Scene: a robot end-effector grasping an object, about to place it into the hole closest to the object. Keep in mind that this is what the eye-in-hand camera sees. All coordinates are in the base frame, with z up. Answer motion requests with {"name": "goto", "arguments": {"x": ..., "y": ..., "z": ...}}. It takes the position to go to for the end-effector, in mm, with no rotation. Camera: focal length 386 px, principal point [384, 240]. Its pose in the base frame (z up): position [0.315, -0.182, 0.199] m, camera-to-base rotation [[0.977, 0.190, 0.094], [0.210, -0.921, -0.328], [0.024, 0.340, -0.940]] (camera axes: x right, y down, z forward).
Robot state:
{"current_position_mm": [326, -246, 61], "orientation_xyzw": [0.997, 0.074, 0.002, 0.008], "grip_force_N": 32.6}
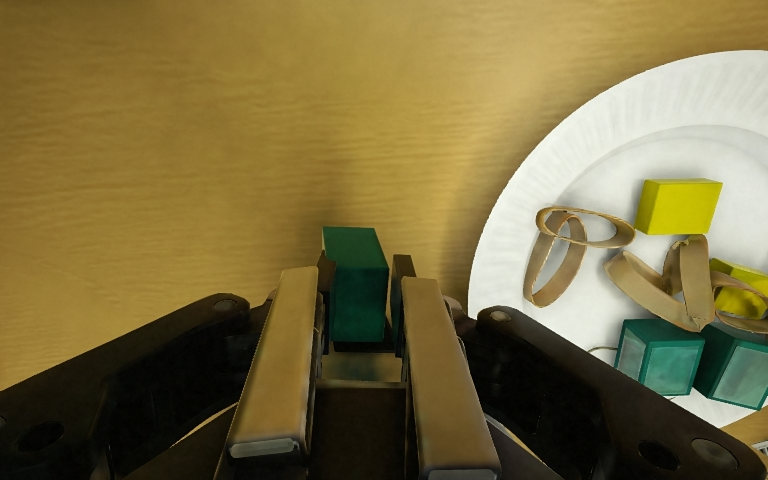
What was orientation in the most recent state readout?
[0.997, 0.074, 0.002, 0.008]
